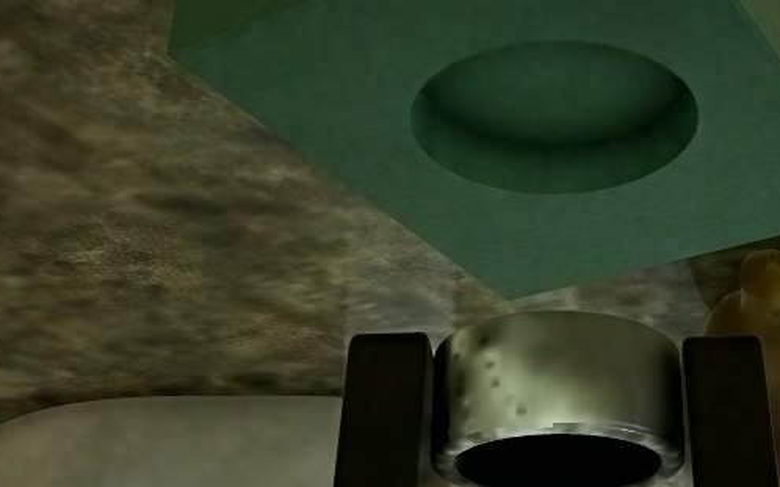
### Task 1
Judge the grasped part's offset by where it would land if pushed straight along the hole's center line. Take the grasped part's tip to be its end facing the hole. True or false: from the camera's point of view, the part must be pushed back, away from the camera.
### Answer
False

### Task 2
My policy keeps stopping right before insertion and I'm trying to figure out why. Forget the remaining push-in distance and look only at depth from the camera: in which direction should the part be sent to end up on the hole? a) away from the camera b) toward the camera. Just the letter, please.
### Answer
b

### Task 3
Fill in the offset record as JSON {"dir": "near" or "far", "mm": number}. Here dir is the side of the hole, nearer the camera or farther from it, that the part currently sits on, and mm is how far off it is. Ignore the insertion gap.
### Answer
{"dir": "far", "mm": 4.5}
